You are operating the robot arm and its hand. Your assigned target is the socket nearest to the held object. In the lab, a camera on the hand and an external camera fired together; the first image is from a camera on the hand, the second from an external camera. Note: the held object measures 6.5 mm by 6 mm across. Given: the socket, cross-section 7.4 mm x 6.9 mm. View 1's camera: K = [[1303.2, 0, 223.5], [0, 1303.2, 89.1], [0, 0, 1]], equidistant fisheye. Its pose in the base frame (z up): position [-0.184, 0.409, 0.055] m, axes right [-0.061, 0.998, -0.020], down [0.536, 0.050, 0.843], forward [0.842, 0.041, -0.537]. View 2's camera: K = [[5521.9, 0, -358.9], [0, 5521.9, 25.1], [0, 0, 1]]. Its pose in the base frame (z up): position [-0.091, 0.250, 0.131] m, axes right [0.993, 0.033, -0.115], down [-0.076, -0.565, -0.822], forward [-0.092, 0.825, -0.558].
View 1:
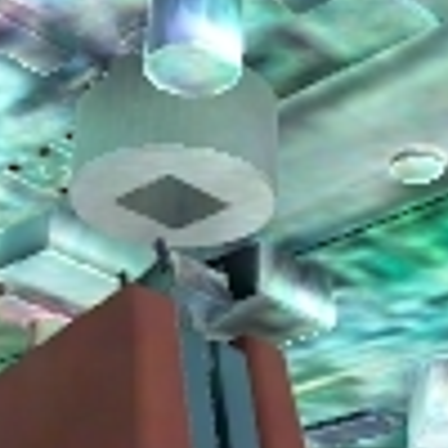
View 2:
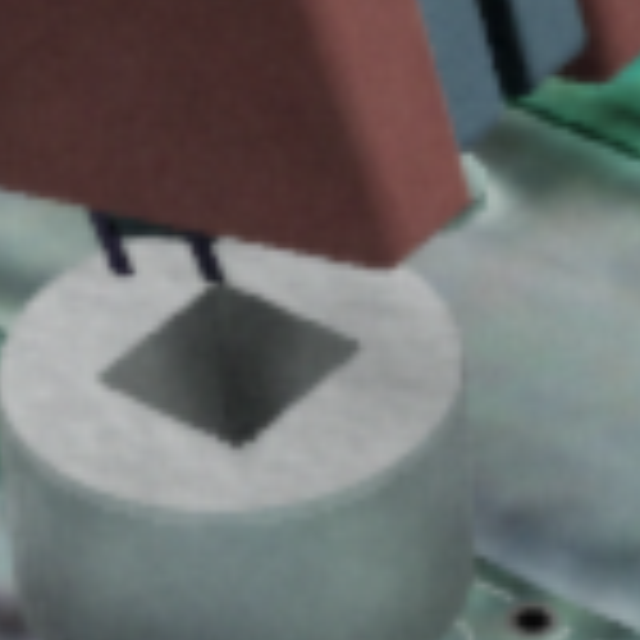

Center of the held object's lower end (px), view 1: [169, 269]
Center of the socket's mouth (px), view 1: [172, 203]
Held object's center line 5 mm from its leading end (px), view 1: [180, 317]
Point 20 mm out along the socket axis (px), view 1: [162, 437]
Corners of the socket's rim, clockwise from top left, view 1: [111, 201], [168, 173], [234, 205], [176, 230]
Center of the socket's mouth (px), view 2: [228, 362]
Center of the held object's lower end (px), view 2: [223, 232]
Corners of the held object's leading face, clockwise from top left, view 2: [114, 276], [225, 182], [332, 188], [220, 284]
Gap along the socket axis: 5.9 mm
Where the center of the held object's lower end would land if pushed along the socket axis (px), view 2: [232, 362]
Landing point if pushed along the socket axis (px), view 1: [172, 204]
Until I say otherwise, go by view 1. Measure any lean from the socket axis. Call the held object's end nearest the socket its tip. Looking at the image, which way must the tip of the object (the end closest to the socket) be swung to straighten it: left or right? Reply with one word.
right
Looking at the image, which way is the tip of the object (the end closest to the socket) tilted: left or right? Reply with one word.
left
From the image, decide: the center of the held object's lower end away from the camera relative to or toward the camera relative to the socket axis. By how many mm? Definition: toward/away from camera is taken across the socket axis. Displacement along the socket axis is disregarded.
Away, 0.1 mm
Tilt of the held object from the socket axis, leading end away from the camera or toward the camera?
Away
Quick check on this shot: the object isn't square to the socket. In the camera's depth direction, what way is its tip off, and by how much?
Away from the camera, 16°
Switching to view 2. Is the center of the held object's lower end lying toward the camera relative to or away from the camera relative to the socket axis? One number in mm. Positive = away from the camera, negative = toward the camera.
0.0
